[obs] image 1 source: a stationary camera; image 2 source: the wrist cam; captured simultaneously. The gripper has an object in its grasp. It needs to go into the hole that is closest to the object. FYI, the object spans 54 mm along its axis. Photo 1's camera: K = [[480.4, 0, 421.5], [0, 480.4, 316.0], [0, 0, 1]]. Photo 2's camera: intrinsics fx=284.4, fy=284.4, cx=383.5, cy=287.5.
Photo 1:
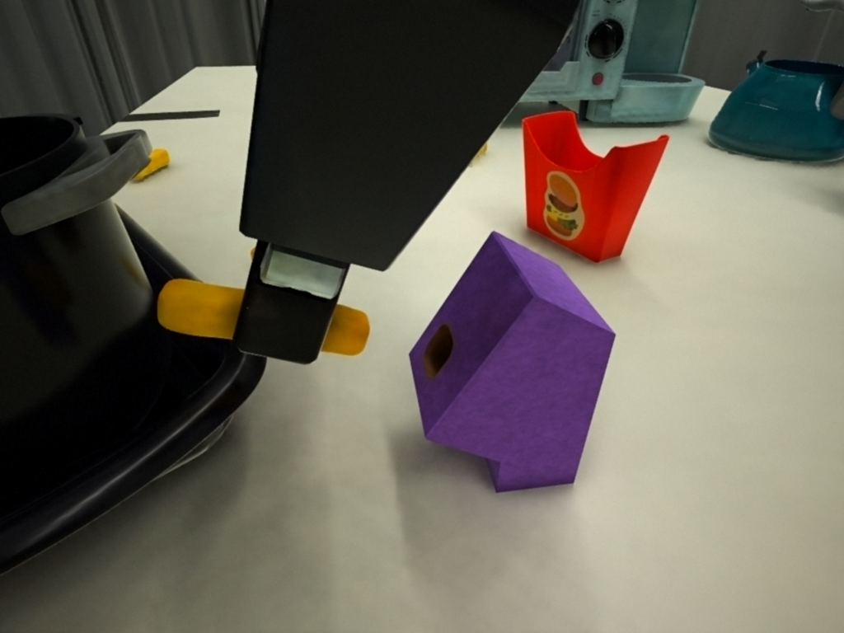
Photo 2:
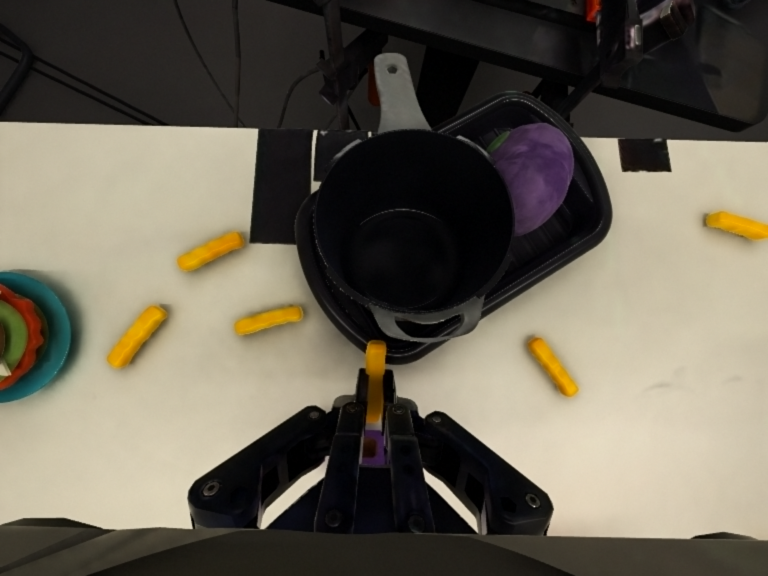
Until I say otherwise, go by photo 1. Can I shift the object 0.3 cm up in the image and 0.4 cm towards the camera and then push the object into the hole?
Not yet. Swing the object's tail end 12.0° up in the image and 7.8° towards the camera, pivoting on its leading end. Then make that move, and slide it straight in.
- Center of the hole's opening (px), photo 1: (437, 350)
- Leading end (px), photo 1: (367, 334)
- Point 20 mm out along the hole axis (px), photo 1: (377, 327)
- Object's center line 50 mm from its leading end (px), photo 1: (177, 304)
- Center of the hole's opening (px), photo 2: (365, 447)
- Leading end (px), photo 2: (370, 419)
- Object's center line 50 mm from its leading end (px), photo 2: (376, 347)
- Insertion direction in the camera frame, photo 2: [-0.08, 0.91, 0.40]
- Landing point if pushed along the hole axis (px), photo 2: (369, 441)
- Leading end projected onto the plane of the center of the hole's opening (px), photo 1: (428, 357)

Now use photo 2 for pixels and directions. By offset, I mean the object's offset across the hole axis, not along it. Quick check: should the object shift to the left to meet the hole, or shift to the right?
It should shift to the left.

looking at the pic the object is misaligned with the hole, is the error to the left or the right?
to the right
